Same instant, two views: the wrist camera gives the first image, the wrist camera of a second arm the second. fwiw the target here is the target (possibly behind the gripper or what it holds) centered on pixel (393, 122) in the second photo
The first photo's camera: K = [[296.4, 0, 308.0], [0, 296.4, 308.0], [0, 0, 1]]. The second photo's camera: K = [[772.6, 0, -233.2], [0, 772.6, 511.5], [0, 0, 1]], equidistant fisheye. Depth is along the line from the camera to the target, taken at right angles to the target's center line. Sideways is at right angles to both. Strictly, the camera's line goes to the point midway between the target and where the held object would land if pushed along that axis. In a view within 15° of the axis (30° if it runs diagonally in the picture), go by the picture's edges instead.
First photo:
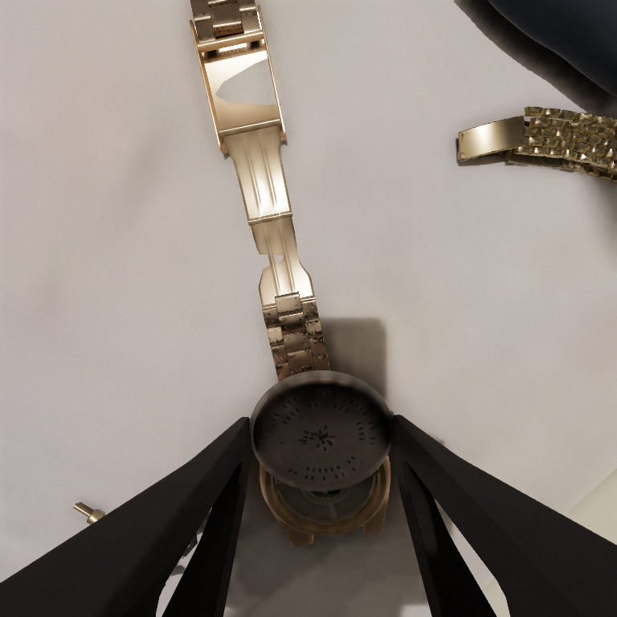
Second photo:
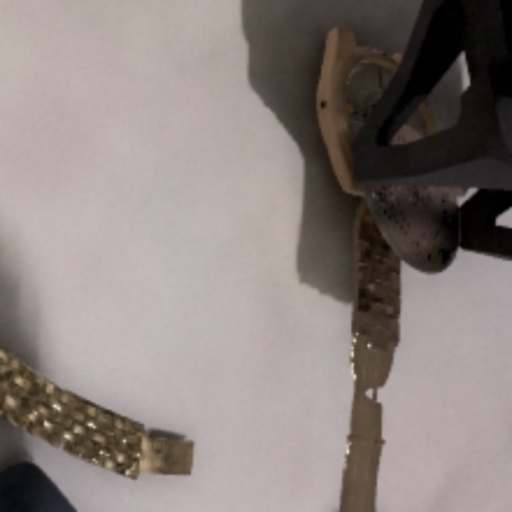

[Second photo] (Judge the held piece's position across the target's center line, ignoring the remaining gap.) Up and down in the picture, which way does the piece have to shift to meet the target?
Up

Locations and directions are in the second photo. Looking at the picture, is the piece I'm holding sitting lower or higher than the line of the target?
lower

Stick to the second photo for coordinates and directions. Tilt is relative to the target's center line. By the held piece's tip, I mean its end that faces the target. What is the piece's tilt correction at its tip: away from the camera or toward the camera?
The tip needs 6° away from the camera.

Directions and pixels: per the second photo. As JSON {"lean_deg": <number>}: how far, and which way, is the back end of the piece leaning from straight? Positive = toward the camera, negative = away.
{"lean_deg": -6}

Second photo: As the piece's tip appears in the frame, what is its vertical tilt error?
Tip tilted down

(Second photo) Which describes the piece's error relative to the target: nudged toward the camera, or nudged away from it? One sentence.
It's nudged toward the camera.

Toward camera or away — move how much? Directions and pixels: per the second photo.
14 mm away from the camera.

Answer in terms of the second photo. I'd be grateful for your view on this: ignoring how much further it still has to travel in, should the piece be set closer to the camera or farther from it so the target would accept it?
farther
